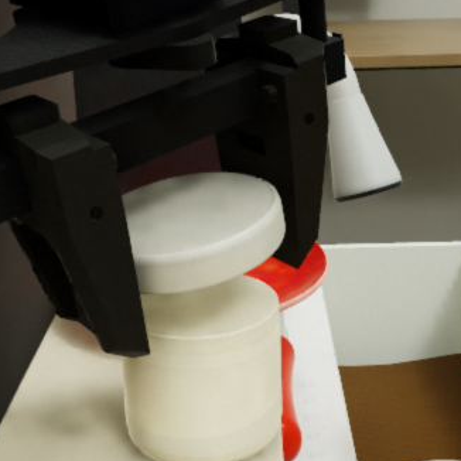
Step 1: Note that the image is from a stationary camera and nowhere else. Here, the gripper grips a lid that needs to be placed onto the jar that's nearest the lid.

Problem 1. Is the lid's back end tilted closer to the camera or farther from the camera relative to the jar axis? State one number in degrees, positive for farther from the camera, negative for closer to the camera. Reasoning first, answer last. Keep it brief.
If it were straight, the lid would be seen about 70° from end-on
It's seen about 64° from end-on
Its back end leans 70 - 64 = 6° closer to the camera, so its bottom points farther from the camera
=> -6
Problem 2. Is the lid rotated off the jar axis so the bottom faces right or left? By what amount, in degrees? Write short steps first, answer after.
Bottom at (189, 243)
10 mm back along its center line: (181, 205)
If it were straight, that would be at (187, 202)
The difference has a component of 6.5 px left
At about 4.42 px/mm, that's 6.5 / 4.42 = 1.5 mm
Its back end leans asin(1.5 / 10) = 9° that way, so its bottom points right
=> Right, 9°
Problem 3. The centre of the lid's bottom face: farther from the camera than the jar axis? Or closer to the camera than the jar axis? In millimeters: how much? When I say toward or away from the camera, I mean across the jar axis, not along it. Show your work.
Bottom at (189, 243), jar at (199, 300)
Gap along the axis ≈ 18.1 mm
Pushed straight on, it lands at (193, 315)
Its miss has a component of 13.8 px closer to the camera
Scale that way ≈ 1.73 px/mm
Offset = 13.8 / 1.73 = 8.0 mm
=> Closer, 8.0 mm
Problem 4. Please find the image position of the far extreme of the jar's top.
(197, 270)
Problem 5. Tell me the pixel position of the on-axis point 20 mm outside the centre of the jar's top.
(195, 224)
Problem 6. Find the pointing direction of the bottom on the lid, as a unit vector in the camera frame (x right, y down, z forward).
[0.16, 0.90, 0.40]
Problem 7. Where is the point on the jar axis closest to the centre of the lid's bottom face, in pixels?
(196, 232)
